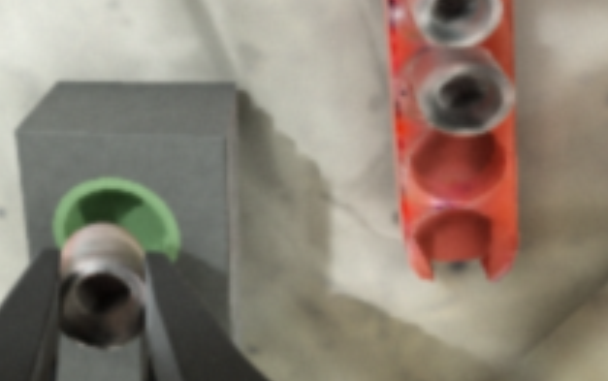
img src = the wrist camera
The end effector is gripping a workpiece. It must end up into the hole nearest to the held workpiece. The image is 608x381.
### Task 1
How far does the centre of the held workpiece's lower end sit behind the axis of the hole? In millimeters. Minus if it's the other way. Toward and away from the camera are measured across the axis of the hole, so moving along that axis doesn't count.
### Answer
0
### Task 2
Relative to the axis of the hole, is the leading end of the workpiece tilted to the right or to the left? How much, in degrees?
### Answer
Left, 8 degrees
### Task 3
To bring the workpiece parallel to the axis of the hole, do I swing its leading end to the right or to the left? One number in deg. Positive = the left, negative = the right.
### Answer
-8
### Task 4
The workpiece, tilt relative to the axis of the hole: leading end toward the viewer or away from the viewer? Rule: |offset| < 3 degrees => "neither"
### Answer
Away
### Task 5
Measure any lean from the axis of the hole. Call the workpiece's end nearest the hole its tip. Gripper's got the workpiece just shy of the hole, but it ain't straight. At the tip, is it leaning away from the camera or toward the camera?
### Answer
Away
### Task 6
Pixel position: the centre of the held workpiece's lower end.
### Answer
(102, 264)
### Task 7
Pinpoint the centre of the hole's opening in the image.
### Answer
(114, 234)
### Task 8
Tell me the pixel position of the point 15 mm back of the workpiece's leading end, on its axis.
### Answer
(103, 300)
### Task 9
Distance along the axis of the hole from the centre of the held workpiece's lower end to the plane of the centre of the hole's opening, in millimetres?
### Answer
10 mm
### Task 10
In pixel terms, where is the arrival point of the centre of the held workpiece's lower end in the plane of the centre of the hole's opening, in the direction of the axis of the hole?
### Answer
(115, 233)
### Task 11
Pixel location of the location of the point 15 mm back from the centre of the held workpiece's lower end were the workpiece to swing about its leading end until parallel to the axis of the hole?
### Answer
(79, 321)
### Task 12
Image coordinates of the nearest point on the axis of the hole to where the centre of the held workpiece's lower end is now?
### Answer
(102, 265)
